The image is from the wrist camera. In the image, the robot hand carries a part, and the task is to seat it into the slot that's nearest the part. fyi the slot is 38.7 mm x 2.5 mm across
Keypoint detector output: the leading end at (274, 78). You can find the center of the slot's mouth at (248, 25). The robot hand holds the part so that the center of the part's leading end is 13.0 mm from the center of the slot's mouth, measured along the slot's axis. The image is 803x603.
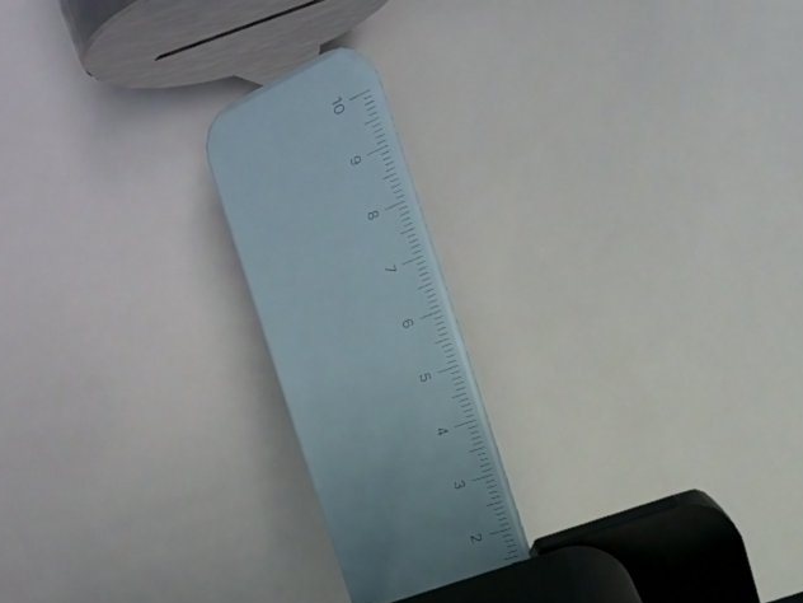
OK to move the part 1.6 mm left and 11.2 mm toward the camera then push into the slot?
No. That move goes the wrong way. Swing the part's back end 9° away from the camera, pivoting on its leading end. Turn it 19° clockwise, as seen from its back end. Shift the part 1.6 mm left and 11.2 mm away from the camera. Then guide it straight in.
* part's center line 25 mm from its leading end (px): (317, 211)
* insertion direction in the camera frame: [-0.31, -0.93, -0.19]
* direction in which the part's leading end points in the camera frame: [-0.31, -0.95, -0.03]
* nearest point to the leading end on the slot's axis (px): (271, 95)
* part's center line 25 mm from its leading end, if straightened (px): (321, 214)
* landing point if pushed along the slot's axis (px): (249, 4)
